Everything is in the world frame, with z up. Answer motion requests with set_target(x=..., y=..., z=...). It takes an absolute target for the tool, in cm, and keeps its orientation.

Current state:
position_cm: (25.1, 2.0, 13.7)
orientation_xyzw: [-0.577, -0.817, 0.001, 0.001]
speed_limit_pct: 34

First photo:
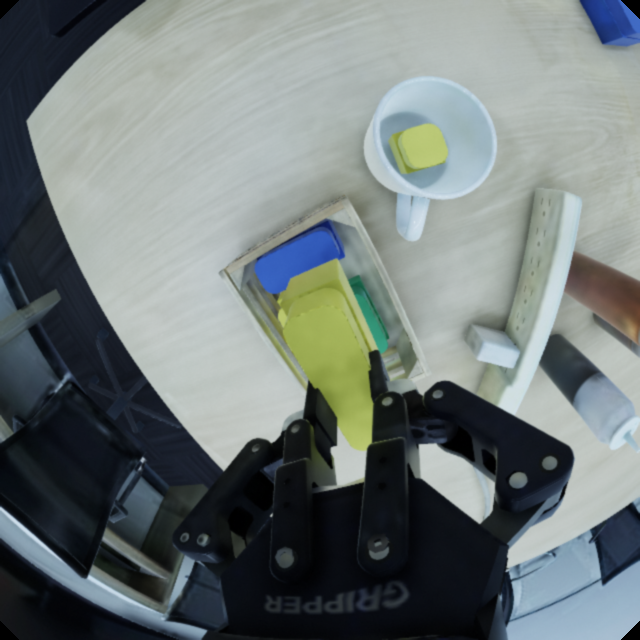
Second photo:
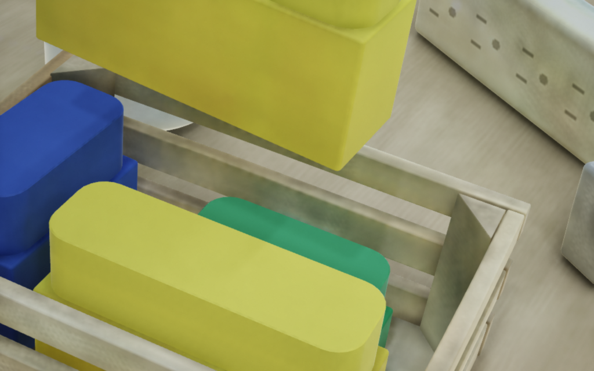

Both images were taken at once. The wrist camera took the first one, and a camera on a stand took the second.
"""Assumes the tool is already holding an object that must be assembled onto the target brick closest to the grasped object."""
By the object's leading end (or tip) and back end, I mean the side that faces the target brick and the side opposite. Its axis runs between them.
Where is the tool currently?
(25.1, 2.0, 13.7)
